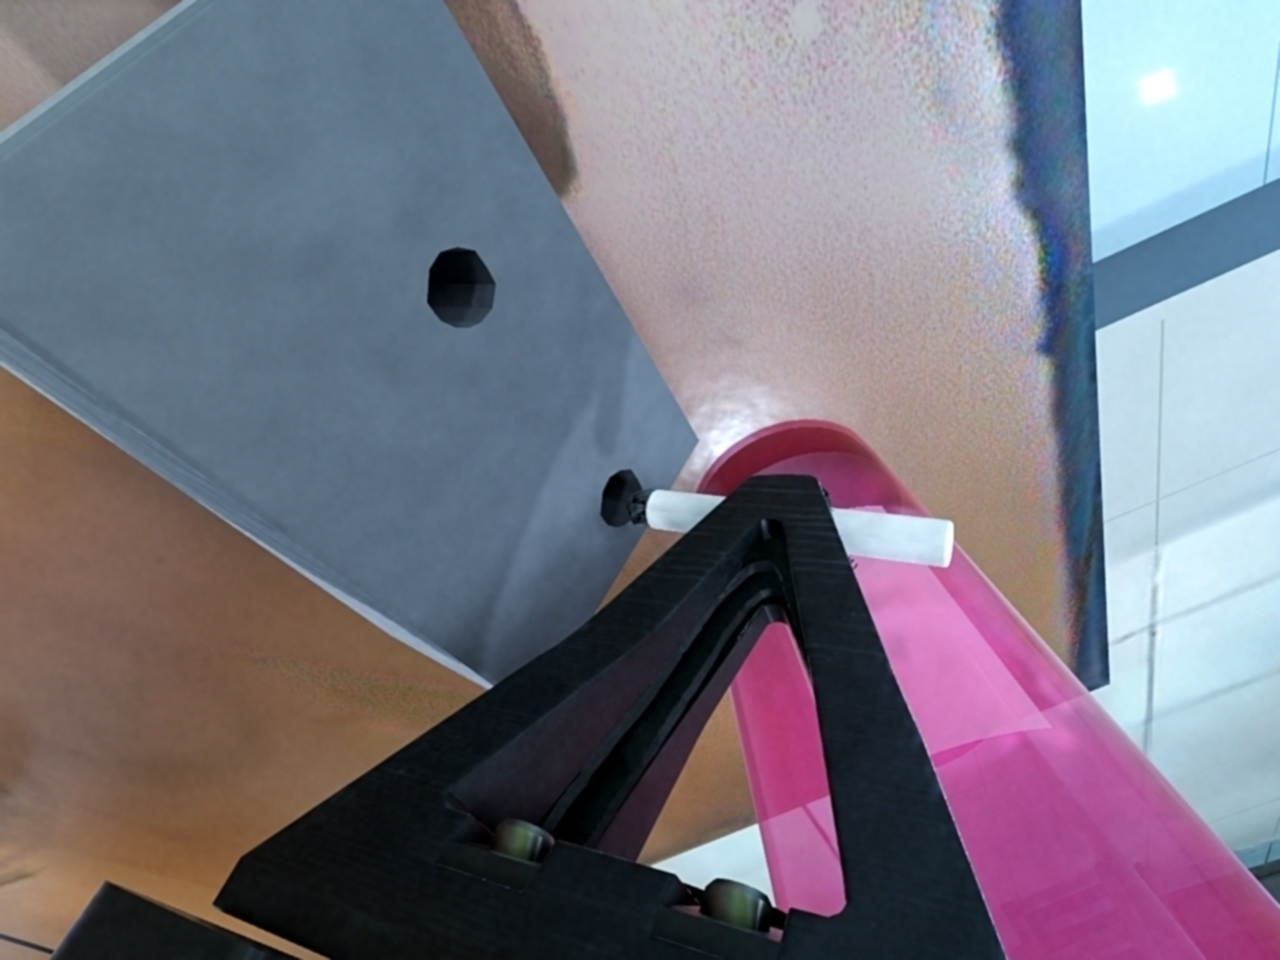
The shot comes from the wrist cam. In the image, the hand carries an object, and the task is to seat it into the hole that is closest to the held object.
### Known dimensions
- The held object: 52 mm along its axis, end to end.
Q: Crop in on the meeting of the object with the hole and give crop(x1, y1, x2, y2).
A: crop(500, 400, 710, 610)
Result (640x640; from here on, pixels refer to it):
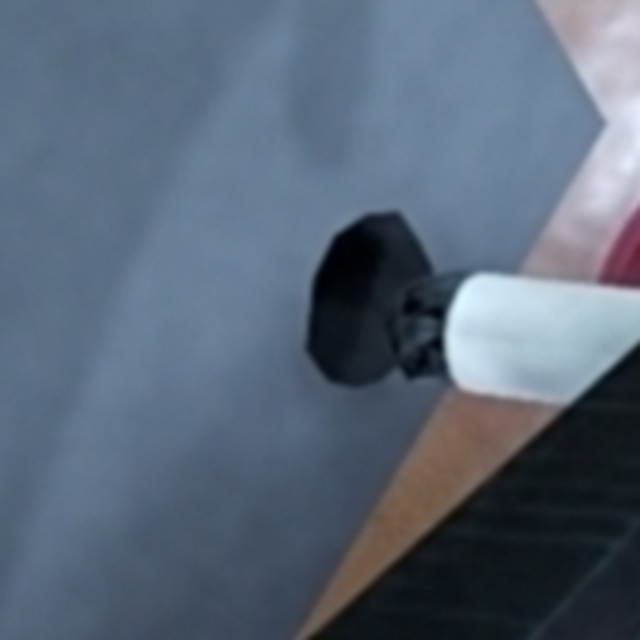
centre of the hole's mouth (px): x=371, y=304
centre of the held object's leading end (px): x=388, y=318
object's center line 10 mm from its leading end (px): x=546, y=337
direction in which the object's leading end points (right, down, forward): [-0.88, -0.09, 0.47]
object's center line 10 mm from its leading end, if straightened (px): x=525, y=354
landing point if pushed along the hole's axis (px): x=314, y=300
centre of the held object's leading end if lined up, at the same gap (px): x=443, y=322
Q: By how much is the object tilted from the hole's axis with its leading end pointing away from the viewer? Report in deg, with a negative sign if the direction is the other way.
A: -10
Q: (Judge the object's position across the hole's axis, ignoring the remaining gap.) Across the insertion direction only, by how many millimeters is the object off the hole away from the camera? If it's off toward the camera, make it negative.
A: -5.1 mm
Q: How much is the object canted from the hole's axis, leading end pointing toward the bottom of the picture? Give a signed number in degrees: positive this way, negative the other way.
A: 7
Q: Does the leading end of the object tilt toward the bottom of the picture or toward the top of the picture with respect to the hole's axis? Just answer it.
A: down
